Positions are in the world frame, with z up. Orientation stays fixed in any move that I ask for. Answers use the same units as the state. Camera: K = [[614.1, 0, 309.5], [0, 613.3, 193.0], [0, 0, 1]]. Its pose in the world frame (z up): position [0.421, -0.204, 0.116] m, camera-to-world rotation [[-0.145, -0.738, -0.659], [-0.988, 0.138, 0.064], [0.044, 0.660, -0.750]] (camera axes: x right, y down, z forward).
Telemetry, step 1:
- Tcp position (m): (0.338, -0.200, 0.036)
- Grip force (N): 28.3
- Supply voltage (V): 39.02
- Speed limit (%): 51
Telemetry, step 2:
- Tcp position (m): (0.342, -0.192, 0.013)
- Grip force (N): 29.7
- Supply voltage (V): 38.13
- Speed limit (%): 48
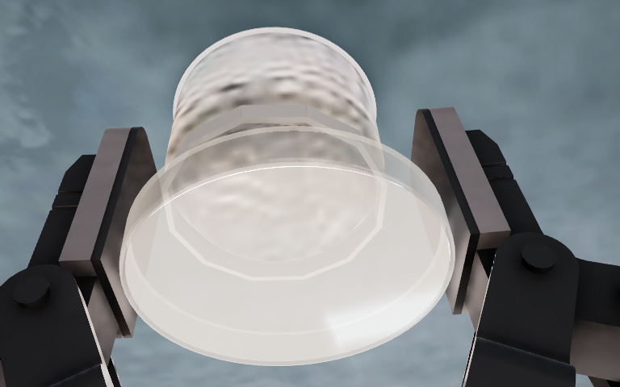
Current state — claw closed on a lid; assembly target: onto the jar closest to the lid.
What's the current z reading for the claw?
0.013
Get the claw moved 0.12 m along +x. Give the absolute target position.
(0.462, -0.192, 0.013)
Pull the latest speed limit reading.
48%
